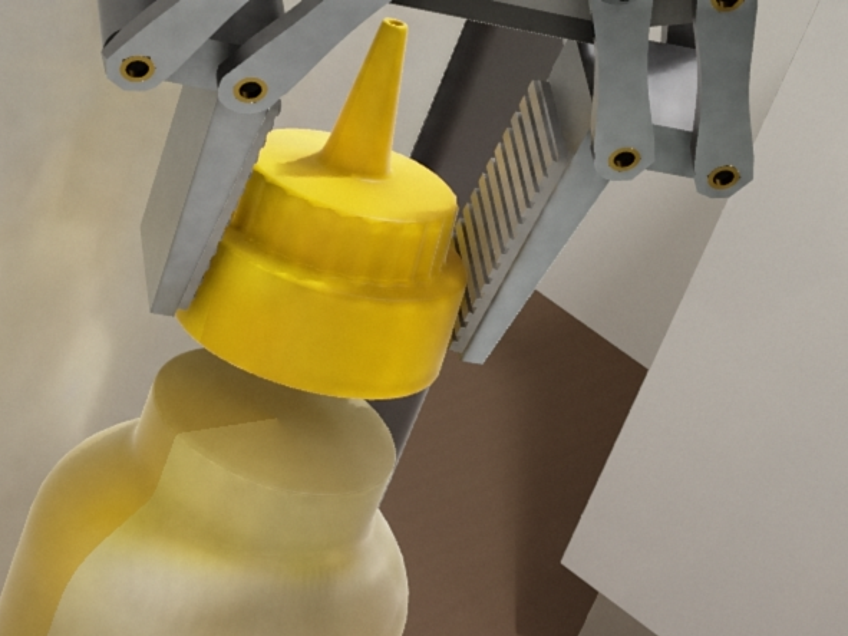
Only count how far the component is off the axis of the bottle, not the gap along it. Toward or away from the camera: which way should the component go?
Toward the camera
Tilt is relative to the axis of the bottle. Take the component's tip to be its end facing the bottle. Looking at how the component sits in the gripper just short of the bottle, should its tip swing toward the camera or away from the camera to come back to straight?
Its tip should swing 6° away from the camera.
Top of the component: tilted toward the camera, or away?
Away
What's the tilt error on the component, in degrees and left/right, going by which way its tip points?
5° right
